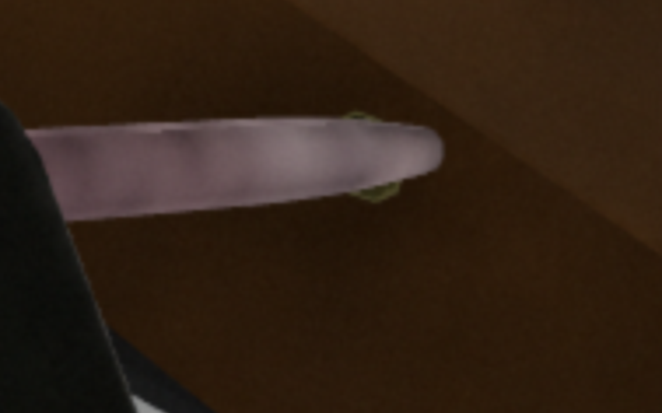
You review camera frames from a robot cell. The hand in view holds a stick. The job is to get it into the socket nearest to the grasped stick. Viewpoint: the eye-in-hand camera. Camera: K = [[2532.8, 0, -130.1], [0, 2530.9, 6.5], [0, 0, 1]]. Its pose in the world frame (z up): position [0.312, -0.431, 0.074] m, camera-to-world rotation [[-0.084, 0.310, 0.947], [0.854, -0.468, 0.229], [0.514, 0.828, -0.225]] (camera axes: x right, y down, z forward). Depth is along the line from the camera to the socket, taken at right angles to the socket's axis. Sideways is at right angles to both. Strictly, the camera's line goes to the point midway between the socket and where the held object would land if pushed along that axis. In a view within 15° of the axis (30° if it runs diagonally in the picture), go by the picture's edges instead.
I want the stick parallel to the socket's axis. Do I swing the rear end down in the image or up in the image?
down
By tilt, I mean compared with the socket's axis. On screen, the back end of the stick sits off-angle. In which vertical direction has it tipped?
Up
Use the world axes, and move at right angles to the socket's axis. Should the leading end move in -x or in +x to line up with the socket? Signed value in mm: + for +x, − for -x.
+5.8
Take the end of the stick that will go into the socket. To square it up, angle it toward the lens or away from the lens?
Toward the lens
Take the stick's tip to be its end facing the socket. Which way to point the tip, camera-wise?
Toward the camera.
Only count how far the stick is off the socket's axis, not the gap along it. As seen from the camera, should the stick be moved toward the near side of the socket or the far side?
far
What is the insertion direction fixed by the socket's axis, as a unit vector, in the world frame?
[0.50, 0.87, 0.00]
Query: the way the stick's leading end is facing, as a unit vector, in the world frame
[0.62, 0.76, 0.20]
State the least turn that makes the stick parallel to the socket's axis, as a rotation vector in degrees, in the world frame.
[-10, 6, 9]
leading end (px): (423,149)
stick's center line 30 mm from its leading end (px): (75,174)
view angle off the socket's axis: 39°
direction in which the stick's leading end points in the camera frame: [0.70, 0.00, 0.71]
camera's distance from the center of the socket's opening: 15.1 cm
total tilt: 15°
